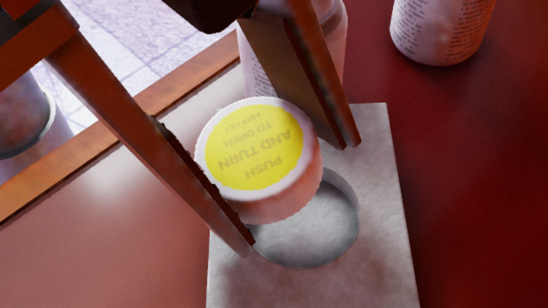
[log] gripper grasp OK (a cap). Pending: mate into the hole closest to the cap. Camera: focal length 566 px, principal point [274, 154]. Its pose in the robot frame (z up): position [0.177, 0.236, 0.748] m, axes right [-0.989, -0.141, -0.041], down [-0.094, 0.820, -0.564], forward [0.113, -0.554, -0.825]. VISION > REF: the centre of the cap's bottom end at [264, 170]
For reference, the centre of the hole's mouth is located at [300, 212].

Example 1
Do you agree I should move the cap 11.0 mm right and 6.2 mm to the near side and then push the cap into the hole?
No. Tilt the cap's rear end 9.5° right and 2.7° to the far side, pivoting on its lower end. Then make that move, and slide it straight in.

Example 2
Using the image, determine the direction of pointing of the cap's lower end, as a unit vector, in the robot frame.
[-0.15, -0.07, -0.99]

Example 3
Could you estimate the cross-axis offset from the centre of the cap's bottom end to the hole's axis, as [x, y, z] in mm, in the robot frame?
[-11.9, 4.1, 0.0]

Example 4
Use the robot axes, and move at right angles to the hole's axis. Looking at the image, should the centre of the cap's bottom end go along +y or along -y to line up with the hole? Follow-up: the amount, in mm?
4.1 mm +y

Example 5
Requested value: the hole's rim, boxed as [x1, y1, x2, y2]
[241, 162, 360, 268]

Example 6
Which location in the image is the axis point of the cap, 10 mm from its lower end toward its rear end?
[257, 154]

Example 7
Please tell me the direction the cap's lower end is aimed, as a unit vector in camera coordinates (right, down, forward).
[0.20, 0.51, 0.84]

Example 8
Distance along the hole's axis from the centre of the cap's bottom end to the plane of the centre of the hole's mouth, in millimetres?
17.4 mm

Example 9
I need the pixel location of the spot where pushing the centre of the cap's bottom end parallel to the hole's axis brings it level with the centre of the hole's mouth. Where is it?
[267, 197]
